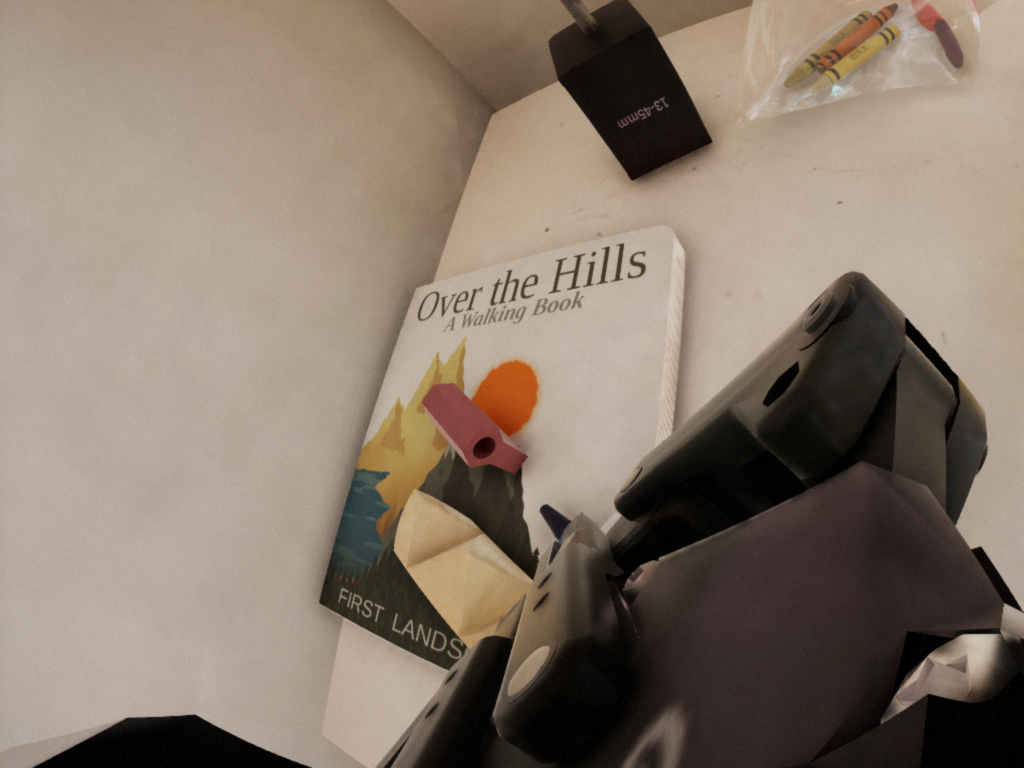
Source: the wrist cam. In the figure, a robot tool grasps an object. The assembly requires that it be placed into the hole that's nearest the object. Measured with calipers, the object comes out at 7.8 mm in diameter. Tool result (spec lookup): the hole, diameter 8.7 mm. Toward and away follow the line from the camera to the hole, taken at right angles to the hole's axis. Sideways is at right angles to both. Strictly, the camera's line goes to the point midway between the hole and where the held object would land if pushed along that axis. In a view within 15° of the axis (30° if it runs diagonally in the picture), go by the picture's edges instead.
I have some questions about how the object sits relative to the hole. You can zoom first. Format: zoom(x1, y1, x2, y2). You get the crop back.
zoom(430, 400, 560, 530)
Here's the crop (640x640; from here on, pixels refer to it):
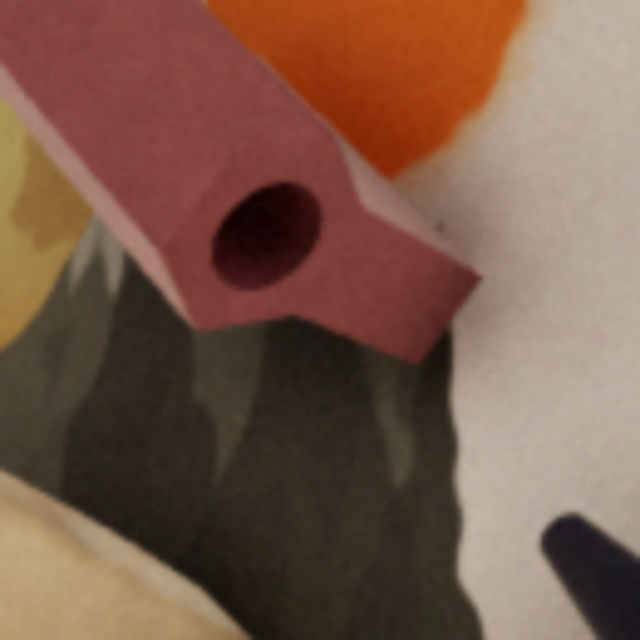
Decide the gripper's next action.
Swing the object's tail end 5° towards the camera, pivoting on its leading end. Move the object 0.7 mm left and 7.9 mm towards the camera. Then push it straight in.
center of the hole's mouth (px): [267, 237]
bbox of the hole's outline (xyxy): [211, 182, 322, 290]
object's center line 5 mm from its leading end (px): [605, 580]
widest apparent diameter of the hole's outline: 127 px
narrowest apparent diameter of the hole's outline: 88 px
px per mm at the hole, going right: 14.6
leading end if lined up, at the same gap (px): [498, 485]
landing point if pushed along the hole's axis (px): [327, 286]
